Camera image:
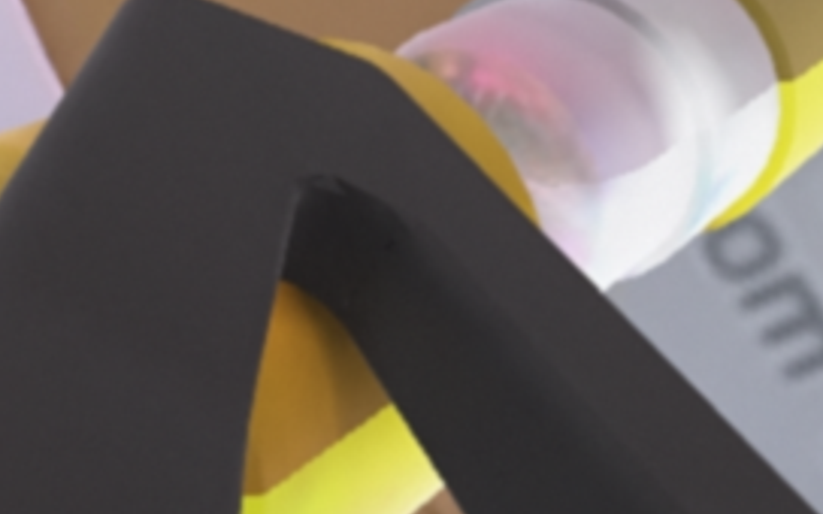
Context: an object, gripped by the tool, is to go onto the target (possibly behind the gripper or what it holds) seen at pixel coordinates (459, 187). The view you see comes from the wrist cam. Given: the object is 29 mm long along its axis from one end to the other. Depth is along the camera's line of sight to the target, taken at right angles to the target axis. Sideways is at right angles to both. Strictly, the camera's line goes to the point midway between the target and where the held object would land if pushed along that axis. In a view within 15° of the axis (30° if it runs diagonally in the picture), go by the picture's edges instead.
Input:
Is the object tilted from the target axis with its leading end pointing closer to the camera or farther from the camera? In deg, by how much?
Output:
3° farther
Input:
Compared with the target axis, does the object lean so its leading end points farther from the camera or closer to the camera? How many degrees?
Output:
3° farther
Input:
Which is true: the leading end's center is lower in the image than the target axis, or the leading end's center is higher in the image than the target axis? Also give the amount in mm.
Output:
0.2 mm lower
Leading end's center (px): [344, 257]
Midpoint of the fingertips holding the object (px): [152, 236]
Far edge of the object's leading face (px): [199, 341]
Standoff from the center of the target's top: 14.0 mm
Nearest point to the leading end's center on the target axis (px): [343, 254]
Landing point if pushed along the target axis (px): [460, 190]
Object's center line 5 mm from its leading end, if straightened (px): [296, 285]
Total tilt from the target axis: 3°
